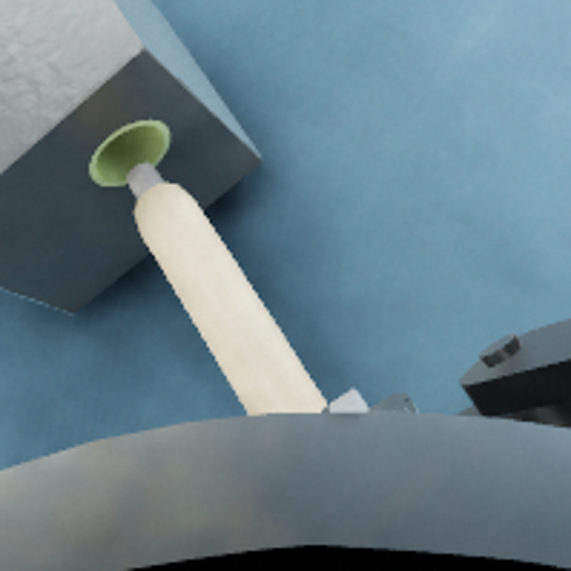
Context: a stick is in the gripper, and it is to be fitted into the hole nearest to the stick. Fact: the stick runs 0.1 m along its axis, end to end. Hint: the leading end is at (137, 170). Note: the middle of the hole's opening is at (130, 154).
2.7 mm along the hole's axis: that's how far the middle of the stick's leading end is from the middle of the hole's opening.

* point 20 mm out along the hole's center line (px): (178, 230)

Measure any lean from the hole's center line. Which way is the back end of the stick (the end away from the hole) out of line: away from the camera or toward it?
Away from the camera
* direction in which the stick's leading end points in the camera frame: [-0.50, -0.81, 0.31]
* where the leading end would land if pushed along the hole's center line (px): (131, 160)
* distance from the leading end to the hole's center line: 0.002 m
